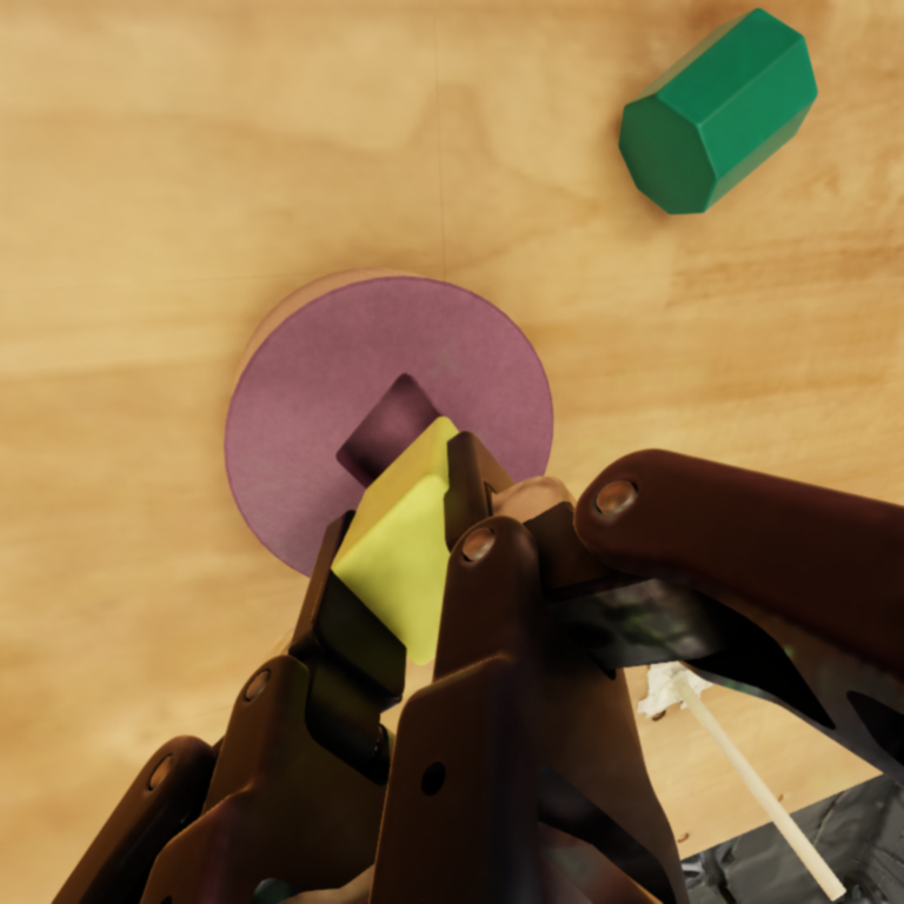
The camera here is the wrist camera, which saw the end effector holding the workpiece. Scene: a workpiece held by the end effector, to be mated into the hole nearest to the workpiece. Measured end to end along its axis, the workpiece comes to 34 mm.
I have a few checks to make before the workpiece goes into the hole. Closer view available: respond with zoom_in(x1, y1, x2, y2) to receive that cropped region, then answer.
zoom_in(270, 330, 620, 680)
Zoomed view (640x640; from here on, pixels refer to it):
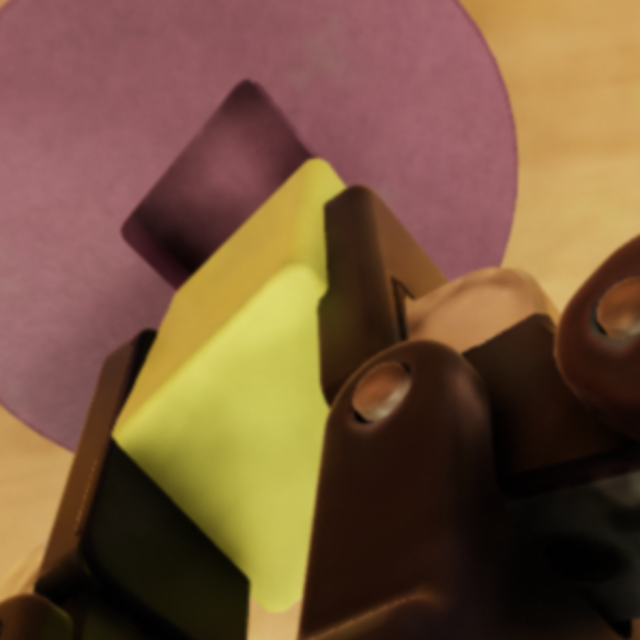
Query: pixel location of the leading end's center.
(308, 305)
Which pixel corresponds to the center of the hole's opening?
(246, 222)
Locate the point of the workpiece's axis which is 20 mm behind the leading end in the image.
(294, 381)
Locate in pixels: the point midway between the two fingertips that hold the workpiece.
(282, 321)
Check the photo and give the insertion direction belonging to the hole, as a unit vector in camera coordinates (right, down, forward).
[-0.31, -0.36, 0.88]
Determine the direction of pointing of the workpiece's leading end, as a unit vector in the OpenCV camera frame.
[0.06, -0.35, 0.93]
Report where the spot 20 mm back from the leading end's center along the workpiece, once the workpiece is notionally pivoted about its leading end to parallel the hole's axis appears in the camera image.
(358, 381)
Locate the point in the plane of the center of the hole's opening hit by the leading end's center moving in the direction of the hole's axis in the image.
(265, 241)
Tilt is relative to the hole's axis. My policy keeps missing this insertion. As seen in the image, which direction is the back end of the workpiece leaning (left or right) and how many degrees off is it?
Left, 21.1 degrees
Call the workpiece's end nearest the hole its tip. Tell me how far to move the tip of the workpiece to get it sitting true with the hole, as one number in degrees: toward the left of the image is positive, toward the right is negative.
21.1°
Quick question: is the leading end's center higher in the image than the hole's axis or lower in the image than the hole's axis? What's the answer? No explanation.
lower
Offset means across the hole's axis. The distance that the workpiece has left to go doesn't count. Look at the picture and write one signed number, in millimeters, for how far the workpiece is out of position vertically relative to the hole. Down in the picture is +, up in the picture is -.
+3.6 mm
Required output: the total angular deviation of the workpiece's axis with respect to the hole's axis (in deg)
21.2°
